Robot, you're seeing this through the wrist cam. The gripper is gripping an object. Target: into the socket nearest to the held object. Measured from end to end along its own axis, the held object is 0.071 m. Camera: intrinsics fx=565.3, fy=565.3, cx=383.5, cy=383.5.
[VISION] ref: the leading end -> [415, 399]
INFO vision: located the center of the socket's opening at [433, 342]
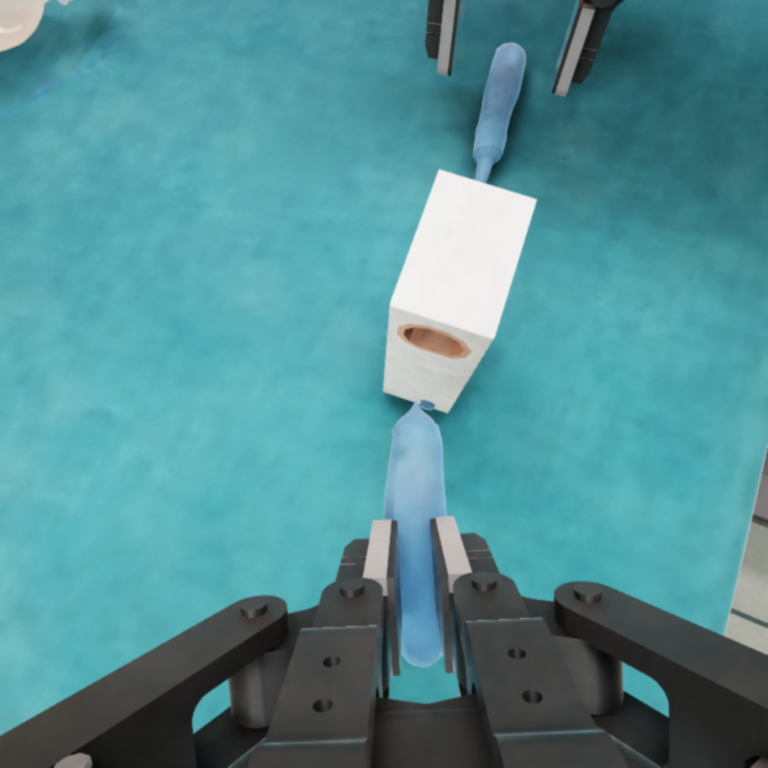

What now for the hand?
Tilt the object's back end 17° left, pivoting on its leading end. Move the object 7.2 mm toward the camera. Then push it straight in.
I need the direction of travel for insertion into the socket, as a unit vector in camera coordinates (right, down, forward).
[0.32, -0.91, 0.26]
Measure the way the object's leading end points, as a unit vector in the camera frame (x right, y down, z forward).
[0.03, -0.96, 0.26]
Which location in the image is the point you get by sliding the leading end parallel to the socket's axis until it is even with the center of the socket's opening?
[432, 350]
